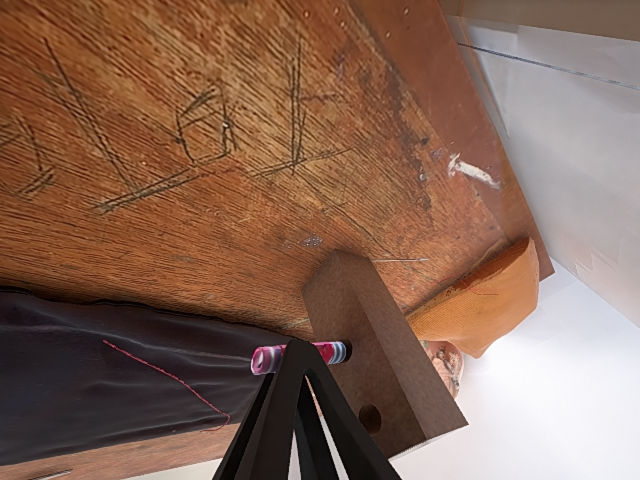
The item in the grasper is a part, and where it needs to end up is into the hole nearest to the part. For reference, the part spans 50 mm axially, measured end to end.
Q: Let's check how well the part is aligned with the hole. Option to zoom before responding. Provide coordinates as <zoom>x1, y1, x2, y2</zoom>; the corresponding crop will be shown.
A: <zoom>250, 270, 390, 410</zoom>
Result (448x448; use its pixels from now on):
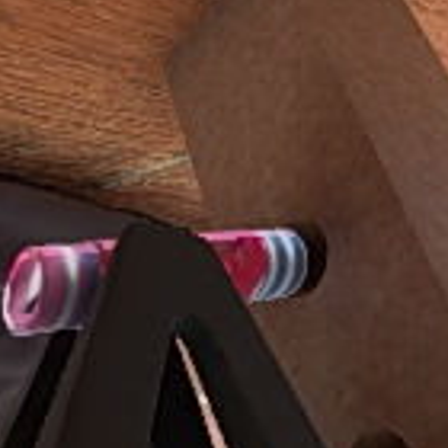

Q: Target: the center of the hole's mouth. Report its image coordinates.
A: (298, 257)

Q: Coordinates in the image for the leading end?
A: (284, 261)

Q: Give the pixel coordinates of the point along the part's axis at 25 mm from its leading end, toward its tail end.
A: (168, 274)

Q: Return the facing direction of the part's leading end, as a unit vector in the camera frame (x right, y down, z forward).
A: [0.77, 0.18, 0.62]

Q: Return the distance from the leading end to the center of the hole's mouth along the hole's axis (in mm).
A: 3.3

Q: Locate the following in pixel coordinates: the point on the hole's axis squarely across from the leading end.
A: (284, 257)

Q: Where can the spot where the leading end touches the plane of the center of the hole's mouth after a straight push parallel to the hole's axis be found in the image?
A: (298, 261)

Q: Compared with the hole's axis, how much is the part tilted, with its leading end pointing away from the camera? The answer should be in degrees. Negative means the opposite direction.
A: 1.6

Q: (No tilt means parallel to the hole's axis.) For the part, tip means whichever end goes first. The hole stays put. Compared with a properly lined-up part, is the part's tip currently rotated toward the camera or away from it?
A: The tip is rotated 1.6° away from the camera.

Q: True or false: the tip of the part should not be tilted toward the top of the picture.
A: True

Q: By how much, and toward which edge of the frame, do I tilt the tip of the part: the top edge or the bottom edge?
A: 3.6° toward the bottom edge
